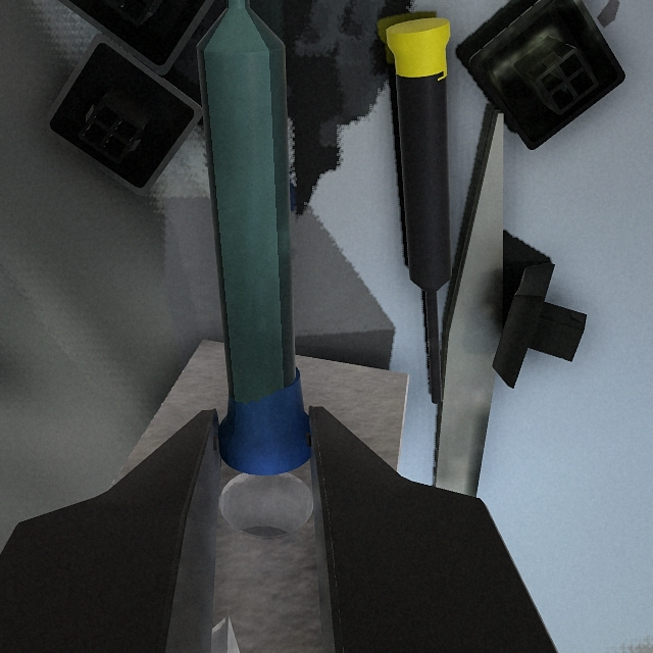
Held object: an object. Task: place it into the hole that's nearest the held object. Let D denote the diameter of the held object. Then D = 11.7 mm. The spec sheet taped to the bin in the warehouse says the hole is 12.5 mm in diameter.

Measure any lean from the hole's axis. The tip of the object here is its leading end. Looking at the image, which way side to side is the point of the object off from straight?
Right
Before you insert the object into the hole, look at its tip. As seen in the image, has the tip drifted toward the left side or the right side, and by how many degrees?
The right side, 5.4 degrees
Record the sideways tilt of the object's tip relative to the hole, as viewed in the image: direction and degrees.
Right, 5.4°
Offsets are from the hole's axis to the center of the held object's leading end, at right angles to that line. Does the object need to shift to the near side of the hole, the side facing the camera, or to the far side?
far
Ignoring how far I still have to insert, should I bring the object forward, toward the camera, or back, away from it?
I should bring it back.
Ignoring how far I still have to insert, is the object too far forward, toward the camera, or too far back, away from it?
It's too far forward.
